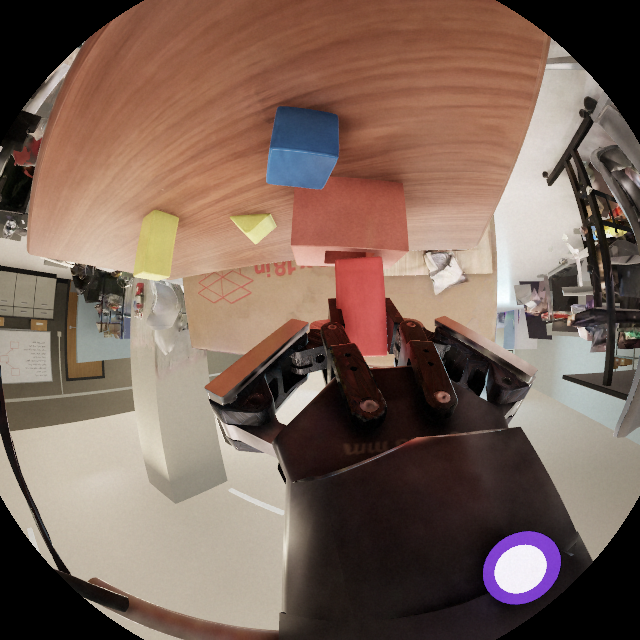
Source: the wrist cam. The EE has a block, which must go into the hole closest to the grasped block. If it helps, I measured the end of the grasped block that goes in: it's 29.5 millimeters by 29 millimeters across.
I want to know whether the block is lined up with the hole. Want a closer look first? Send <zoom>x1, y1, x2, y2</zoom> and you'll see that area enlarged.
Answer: <zoom>280, 220, 440, 380</zoom>
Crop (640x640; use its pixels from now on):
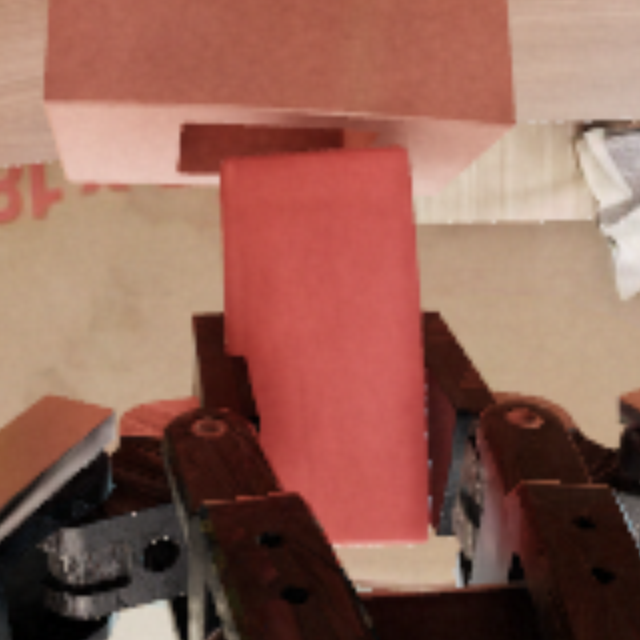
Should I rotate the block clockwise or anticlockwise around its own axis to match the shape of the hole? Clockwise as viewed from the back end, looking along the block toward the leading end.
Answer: Clockwise
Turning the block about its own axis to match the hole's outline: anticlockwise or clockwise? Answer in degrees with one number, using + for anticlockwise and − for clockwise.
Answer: -13
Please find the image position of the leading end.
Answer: x=318, y=172
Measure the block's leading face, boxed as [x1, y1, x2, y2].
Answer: [217, 141, 409, 198]
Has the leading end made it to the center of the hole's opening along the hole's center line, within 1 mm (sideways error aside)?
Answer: No
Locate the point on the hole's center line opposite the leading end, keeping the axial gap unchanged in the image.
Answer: x=270, y=186
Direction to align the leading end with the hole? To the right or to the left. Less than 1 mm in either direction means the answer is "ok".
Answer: Left
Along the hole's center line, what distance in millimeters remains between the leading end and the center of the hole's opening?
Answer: 6 mm
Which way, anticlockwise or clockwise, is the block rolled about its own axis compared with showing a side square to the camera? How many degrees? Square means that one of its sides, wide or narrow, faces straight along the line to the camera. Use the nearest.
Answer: 3° anticlockwise
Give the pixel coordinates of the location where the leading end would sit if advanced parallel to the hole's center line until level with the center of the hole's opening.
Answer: x=318, y=138
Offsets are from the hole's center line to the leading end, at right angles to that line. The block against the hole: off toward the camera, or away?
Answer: toward the camera
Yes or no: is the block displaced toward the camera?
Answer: Yes
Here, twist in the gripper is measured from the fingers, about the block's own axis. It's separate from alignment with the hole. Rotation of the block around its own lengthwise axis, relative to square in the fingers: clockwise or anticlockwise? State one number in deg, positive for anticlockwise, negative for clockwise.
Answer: +13
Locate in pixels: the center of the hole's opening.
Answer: x=270, y=153
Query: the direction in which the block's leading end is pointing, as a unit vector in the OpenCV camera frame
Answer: [-0.03, -1.00, 0.05]
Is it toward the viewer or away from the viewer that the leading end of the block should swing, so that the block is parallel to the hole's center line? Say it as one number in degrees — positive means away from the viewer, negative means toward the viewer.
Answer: 0
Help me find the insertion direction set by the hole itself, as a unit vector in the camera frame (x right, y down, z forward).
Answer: [0.03, -1.00, 0.04]
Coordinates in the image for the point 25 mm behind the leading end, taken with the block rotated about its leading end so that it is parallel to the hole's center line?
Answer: x=318, y=321
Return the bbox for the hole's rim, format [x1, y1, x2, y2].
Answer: [176, 121, 380, 181]
